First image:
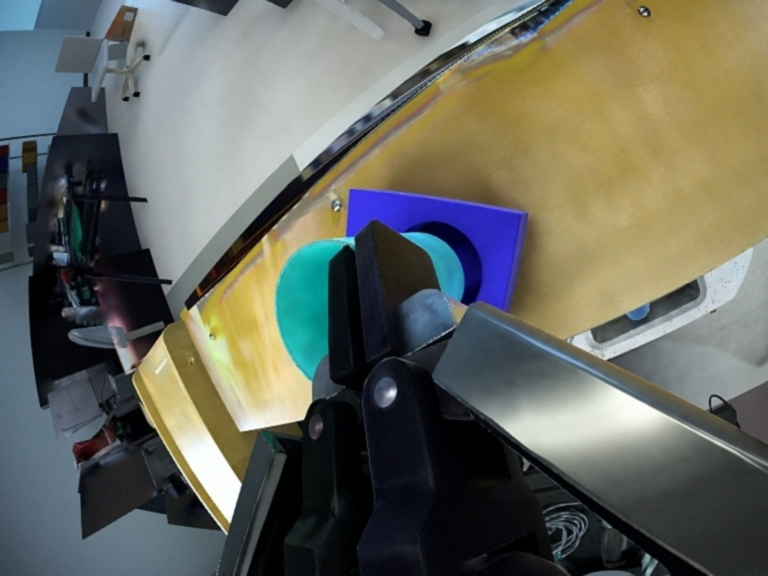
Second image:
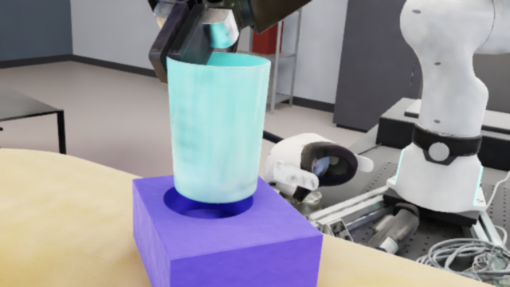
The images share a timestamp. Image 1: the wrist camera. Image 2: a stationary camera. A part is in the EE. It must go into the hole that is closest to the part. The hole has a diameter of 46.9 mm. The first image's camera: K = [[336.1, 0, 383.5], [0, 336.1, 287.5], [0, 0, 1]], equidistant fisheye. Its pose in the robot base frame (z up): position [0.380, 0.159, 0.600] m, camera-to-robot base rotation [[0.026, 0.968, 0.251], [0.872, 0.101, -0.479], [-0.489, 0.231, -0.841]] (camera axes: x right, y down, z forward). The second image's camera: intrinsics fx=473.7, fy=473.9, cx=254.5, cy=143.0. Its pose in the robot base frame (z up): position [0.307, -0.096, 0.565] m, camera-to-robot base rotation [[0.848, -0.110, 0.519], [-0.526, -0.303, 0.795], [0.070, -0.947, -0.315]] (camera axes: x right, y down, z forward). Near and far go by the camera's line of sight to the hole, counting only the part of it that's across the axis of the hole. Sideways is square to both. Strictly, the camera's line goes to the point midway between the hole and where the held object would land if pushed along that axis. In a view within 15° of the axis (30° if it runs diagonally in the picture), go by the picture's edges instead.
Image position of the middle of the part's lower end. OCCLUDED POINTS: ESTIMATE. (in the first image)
(420, 279)

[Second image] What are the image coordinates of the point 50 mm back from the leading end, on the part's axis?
(220, 90)

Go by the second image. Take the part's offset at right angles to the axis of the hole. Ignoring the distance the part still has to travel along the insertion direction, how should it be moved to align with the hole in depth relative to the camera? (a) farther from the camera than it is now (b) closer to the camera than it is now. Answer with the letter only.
a

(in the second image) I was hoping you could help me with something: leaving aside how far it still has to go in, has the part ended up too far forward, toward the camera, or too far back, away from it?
forward

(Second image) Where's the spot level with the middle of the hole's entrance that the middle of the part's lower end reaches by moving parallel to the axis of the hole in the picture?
(215, 199)

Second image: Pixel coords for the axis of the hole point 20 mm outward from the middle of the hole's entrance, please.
(210, 162)

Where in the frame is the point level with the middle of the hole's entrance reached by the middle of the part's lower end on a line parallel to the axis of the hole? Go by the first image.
(426, 275)

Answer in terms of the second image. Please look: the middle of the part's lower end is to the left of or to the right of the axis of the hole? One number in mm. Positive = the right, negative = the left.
+3.2

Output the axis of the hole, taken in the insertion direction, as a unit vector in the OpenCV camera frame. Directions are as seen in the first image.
[0.49, -0.23, 0.84]

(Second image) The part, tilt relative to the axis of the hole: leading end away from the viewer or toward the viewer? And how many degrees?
0 deg

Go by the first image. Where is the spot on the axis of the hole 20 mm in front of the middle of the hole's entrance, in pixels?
(415, 281)

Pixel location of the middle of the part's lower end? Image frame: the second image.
(215, 186)

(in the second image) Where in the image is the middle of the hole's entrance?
(208, 197)

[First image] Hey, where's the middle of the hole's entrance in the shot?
(432, 272)
